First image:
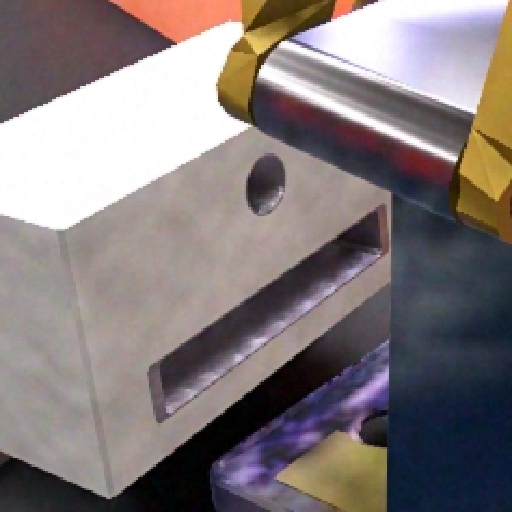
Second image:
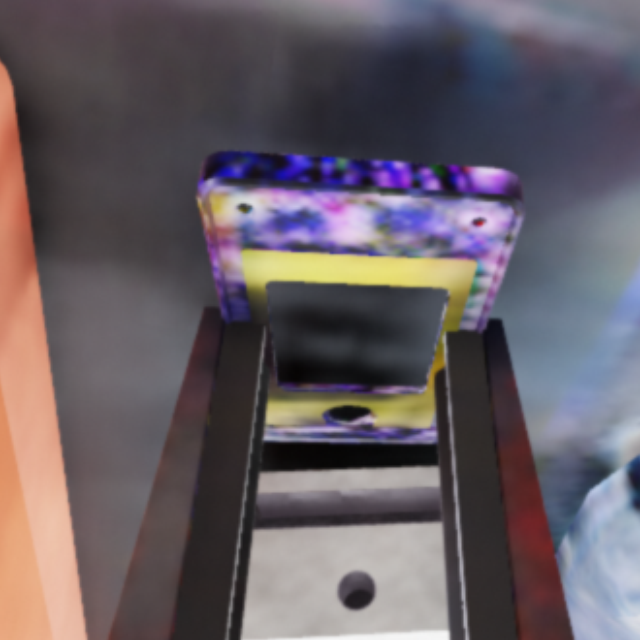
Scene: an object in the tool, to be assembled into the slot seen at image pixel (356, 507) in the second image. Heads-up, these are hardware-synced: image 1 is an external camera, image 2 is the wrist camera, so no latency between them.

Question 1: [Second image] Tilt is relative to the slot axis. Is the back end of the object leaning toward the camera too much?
Yes
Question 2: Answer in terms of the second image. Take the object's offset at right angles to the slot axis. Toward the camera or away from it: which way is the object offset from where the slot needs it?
Away
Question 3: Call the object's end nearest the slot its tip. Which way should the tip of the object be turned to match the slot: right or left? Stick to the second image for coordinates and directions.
Right
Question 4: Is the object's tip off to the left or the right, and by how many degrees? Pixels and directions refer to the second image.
The left, 4°
